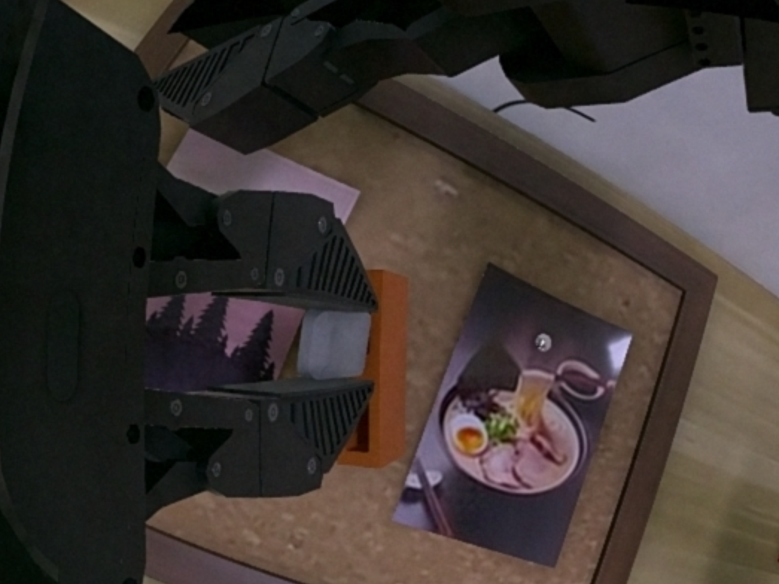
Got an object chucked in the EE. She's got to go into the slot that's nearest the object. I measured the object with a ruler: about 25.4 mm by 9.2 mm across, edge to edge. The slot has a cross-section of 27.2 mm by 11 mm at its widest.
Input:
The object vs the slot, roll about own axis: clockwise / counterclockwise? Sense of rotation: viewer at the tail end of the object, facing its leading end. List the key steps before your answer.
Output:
Across its leading end, its midline runs from (353, 371) to (362, 313)
Matched to the slot, that would run from (357, 372) to (358, 313)
So it's rolled about 8° clockwise
Answer: Clockwise
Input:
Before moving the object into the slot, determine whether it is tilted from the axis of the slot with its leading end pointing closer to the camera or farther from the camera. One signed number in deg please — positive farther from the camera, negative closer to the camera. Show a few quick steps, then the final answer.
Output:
If it were straight, the object would be seen about 23° from end-on
It's seen about 23° from end-on
Its tail end leans 23 - 23 = 0°
Answer: 0
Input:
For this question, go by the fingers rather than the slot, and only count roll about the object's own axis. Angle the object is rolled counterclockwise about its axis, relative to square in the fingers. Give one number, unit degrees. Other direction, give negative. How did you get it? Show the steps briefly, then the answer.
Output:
Across its leading end, its midline runs from (353, 371) to (362, 313)
Square in the fingers, that would run from (357, 372) to (359, 313)
So it's rolled about 7° clockwise
Answer: -7
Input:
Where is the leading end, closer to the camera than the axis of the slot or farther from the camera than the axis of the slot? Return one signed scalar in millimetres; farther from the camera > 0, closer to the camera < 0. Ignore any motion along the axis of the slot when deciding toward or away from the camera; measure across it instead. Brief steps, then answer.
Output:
Leading end at (357, 342), slot at (357, 320)
Gap along the axis ≈ 0.2 mm
Pushed straight in, it lands at (358, 342)
Its miss has a component of 1.0 px closer to the camera
Scale that way ≈ 2.24 px/mm
Offset = 1.0 / 2.24 = 0.4 mm
Answer: -0.4
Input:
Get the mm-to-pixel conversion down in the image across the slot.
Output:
2.5
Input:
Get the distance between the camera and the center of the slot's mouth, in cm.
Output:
24.2 cm
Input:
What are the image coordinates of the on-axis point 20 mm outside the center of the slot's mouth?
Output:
(337, 319)
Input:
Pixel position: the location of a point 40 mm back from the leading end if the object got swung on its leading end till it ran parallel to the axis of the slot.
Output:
(312, 343)
